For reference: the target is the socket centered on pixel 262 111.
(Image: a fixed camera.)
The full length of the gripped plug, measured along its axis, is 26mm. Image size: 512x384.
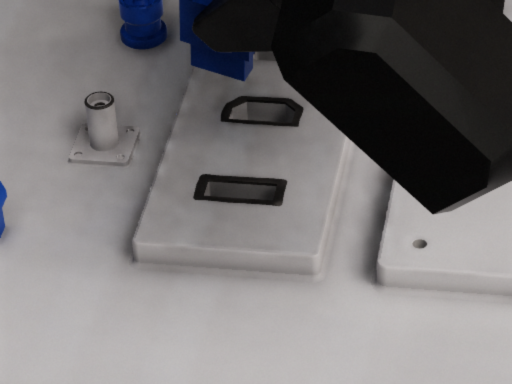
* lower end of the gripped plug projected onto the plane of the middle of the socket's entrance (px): [226, 107]
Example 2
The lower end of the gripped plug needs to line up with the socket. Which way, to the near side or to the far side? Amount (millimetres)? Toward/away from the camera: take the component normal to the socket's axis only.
3.0 mm to the near side
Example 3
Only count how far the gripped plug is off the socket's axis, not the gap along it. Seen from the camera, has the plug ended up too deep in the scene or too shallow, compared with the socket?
Too deep
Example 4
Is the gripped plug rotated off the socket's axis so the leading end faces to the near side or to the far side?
far side
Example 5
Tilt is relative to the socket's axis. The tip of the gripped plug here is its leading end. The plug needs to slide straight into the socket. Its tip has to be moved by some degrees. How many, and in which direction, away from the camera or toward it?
8 degrees, toward the camera.
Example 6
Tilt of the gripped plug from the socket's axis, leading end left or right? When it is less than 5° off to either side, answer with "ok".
ok
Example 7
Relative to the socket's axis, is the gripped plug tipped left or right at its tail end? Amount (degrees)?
3° right
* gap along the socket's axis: 15.0 mm
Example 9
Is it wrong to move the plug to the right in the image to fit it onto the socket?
No
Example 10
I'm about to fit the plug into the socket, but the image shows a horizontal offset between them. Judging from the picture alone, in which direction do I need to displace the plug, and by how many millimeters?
Right, 10.1 mm.
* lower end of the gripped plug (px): [223, 64]
